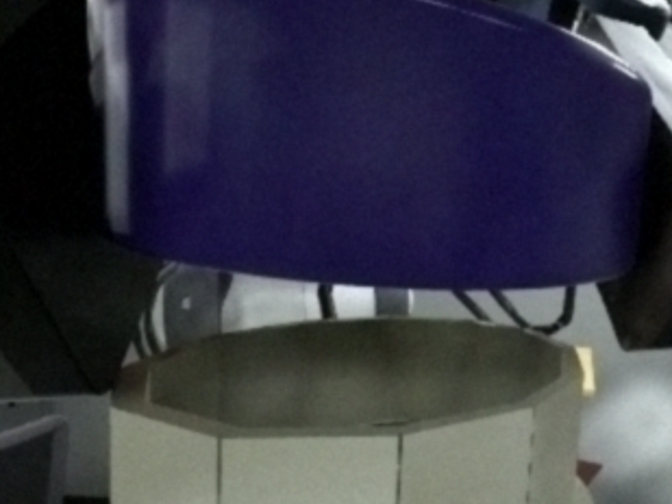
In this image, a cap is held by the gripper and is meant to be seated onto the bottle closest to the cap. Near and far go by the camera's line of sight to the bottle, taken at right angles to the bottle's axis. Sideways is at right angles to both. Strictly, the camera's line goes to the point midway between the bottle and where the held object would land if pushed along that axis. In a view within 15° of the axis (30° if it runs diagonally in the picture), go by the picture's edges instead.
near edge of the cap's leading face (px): (427, 300)
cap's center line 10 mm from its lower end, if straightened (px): (428, 130)
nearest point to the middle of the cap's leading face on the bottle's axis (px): (400, 237)
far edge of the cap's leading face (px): (421, 211)
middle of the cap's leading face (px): (423, 238)
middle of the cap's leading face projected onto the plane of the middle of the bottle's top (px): (417, 349)
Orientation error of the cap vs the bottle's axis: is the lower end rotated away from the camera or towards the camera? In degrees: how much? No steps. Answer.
6° away
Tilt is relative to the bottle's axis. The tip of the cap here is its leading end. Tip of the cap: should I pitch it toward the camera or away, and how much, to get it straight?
Toward, 6°
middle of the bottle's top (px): (394, 353)
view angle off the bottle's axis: 74°
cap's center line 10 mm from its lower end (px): (429, 129)
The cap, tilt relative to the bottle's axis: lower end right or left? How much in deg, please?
0°
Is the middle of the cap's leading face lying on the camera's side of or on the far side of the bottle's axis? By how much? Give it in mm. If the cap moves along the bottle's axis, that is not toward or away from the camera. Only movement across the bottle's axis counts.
1.3 mm to the far side
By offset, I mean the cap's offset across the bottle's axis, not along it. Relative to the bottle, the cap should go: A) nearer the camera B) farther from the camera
A
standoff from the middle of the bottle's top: 10.8 mm
